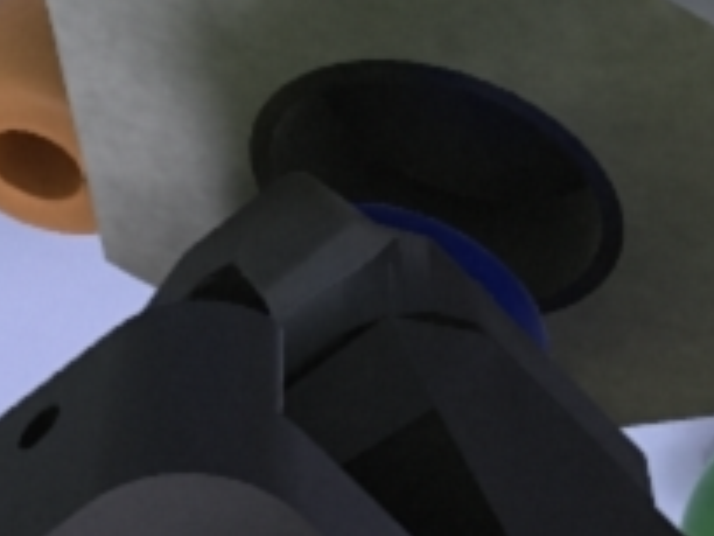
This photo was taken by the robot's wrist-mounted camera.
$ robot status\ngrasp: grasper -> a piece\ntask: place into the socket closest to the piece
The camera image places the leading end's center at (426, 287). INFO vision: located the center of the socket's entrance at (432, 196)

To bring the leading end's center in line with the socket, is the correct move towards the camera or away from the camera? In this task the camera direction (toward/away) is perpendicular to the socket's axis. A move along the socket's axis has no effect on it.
towards
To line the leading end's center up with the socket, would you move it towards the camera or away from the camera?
towards
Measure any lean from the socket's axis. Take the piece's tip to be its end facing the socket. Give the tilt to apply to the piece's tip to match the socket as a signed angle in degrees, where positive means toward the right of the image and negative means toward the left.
-9°
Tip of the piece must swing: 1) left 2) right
1
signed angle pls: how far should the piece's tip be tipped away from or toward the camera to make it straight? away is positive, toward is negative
+4°
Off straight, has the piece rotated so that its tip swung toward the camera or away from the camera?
Toward the camera
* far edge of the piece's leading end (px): (405, 353)
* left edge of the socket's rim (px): (271, 139)
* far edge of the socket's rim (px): (401, 291)
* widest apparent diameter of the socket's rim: 344 px
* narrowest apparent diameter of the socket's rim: 210 px
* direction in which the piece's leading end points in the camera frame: [0.45, -0.65, 0.61]
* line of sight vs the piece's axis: 59°
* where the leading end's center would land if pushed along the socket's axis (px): (432, 270)
